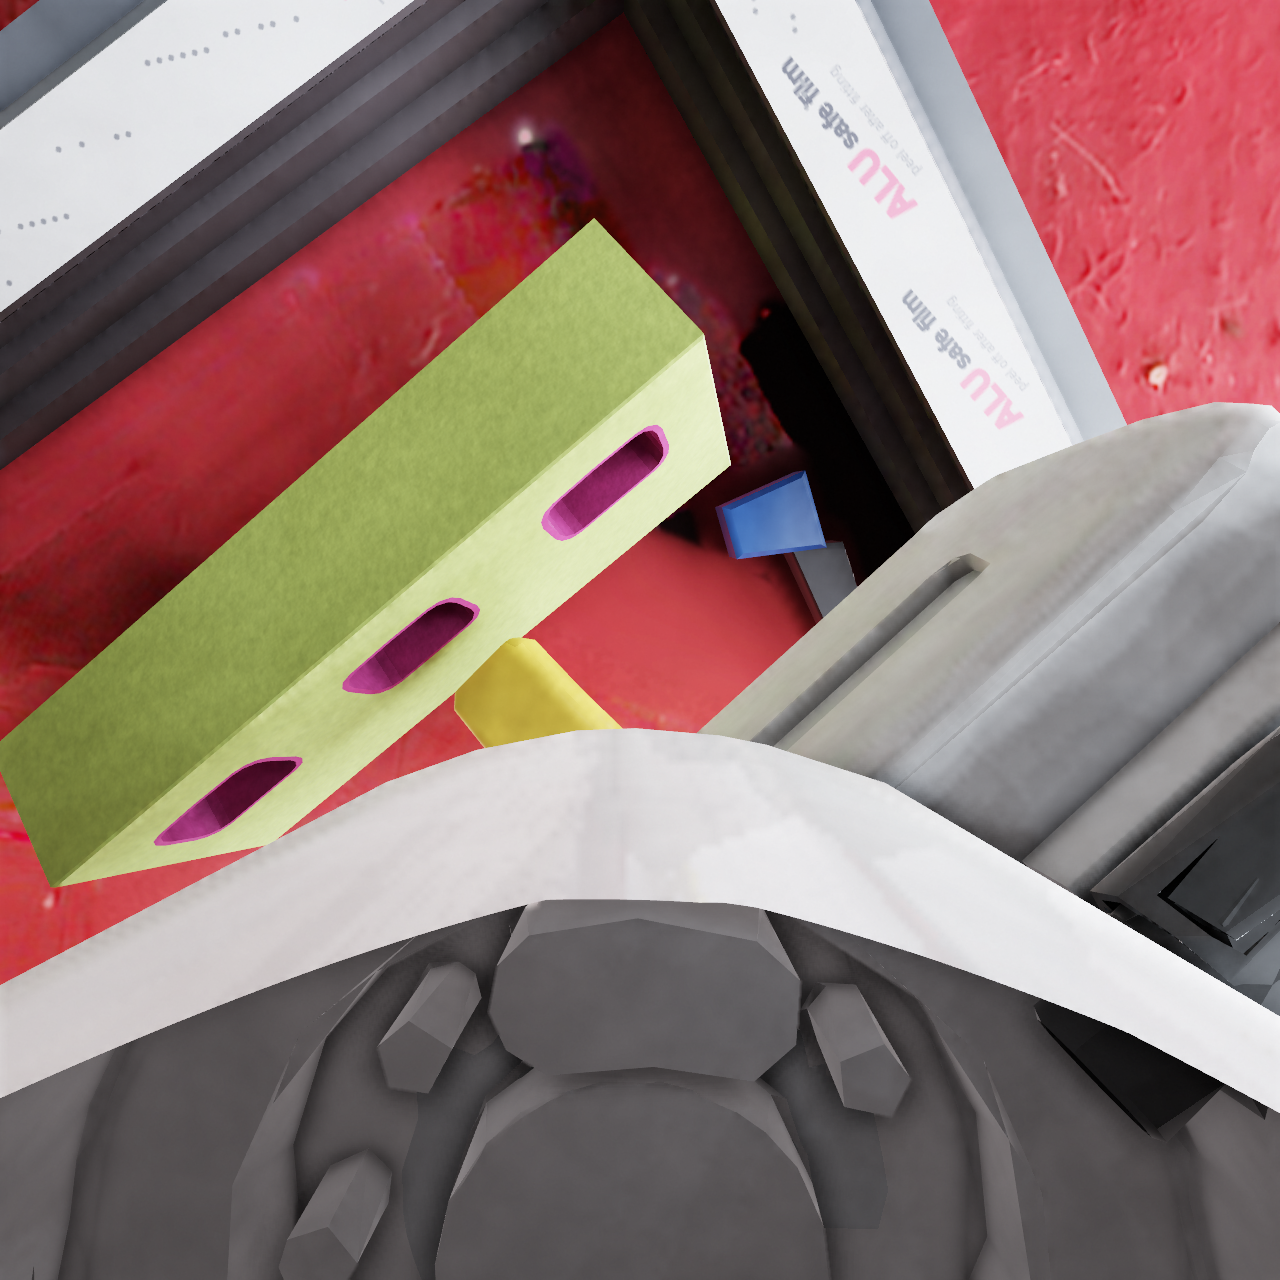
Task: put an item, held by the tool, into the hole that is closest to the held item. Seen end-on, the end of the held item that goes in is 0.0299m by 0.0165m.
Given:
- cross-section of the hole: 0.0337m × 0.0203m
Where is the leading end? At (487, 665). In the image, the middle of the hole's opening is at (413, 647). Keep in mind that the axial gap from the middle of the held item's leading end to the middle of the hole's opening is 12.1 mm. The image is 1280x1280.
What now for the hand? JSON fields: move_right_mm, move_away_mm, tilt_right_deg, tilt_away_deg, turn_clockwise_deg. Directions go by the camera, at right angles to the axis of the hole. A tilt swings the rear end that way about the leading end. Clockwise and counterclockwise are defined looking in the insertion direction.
{"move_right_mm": -12.9, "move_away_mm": -7.5, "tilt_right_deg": -6, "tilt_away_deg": -7, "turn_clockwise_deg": 7}
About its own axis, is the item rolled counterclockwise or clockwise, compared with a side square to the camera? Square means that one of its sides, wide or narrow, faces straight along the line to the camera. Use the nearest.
Counterclockwise
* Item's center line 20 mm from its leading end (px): (537, 722)
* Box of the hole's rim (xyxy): [349, 602, 473, 690]
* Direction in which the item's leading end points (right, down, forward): [-0.67, -0.73, 0.11]
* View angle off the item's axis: 77°
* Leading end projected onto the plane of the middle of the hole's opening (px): (463, 630)
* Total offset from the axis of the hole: 1.5 cm
